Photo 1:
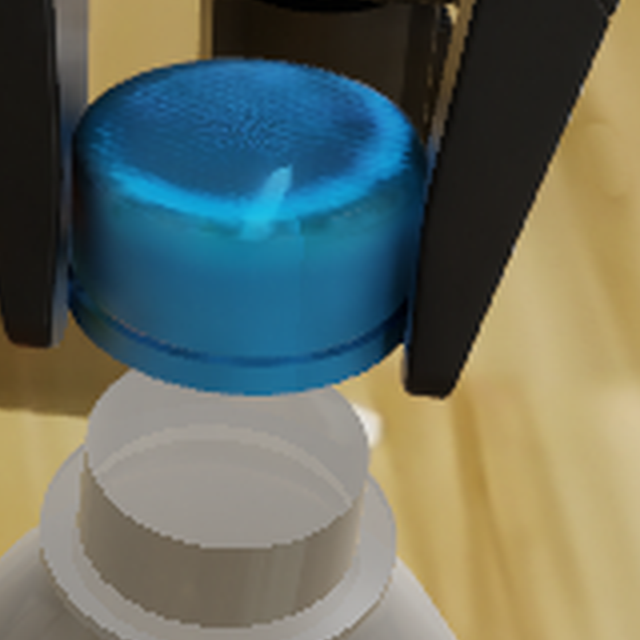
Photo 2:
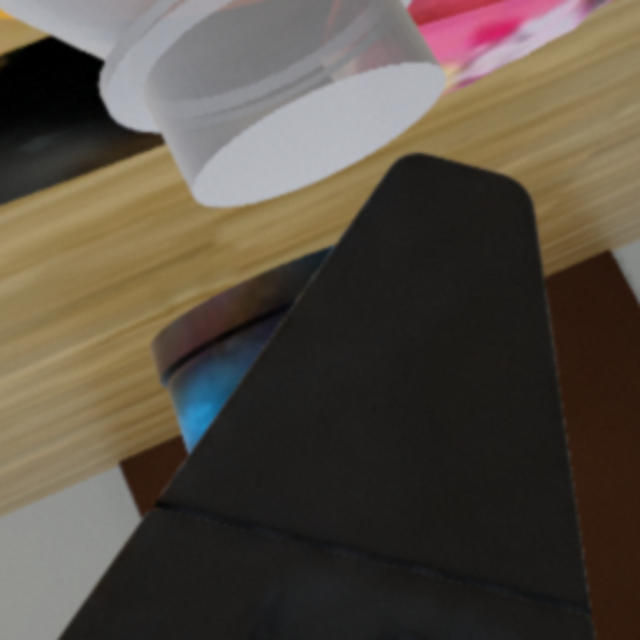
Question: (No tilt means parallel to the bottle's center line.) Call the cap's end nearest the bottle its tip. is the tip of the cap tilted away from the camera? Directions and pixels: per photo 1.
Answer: no
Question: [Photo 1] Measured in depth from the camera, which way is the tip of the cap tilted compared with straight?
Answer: Toward the camera
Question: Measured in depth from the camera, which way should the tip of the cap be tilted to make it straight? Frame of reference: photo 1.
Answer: Away from the camera
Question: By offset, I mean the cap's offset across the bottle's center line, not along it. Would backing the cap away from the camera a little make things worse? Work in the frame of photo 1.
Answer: Yes
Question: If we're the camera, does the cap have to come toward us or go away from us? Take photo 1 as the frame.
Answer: toward us
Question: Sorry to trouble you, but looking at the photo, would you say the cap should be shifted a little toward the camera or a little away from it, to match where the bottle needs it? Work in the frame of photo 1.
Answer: toward
